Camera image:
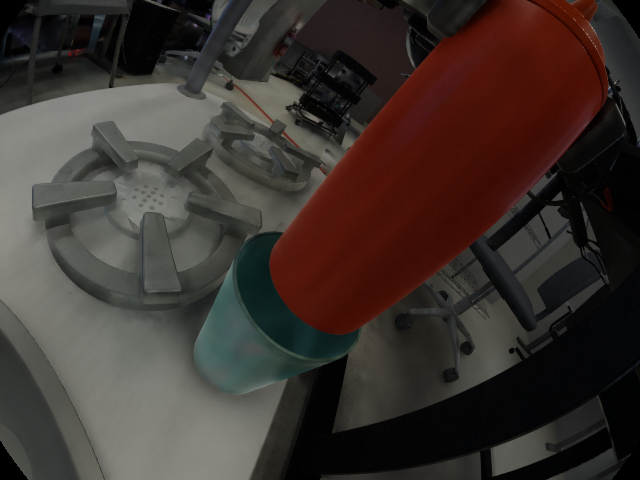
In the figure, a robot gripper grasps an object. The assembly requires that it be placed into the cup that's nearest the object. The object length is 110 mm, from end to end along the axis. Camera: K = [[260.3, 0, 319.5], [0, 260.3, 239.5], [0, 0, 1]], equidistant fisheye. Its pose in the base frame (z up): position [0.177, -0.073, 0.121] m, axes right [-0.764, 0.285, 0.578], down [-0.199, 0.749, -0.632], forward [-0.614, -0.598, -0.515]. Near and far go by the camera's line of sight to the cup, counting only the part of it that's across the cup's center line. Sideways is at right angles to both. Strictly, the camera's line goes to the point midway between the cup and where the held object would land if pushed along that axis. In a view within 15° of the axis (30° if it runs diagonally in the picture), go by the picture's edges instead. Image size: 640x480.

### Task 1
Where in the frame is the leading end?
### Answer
(321, 282)
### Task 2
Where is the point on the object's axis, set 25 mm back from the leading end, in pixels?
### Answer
(380, 224)
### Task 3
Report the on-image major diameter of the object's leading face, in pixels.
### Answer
118
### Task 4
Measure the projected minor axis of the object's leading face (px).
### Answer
74
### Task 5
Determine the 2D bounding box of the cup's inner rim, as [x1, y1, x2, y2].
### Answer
[237, 233, 360, 357]
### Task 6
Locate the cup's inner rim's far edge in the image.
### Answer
(334, 262)
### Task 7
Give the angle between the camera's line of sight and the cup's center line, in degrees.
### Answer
49
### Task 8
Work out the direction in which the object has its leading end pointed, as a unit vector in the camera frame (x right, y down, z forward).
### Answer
[-0.57, 0.63, 0.52]
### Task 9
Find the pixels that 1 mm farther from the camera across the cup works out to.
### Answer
2.1
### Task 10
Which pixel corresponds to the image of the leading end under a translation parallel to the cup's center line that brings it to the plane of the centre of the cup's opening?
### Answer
(307, 294)
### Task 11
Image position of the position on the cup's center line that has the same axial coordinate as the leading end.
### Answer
(318, 276)
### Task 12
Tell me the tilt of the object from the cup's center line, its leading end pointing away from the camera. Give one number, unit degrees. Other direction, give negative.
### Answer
+1
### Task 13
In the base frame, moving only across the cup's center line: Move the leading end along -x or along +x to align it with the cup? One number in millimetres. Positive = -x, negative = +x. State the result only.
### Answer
-0.1
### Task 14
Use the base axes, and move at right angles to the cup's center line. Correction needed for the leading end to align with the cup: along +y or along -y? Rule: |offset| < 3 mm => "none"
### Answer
none
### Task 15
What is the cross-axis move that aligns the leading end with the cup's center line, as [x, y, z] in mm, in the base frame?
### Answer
[0.1, -2.0, 0.0]
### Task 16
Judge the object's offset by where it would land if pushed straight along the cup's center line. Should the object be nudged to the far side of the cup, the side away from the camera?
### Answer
Yes
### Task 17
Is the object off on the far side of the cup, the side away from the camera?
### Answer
No
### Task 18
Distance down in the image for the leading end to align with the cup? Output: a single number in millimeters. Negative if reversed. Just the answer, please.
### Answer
-1.6
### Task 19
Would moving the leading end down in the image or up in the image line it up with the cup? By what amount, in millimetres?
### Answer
1.6 mm up
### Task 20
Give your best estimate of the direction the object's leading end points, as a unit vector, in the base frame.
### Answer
[-0.01, 0.00, -1.00]
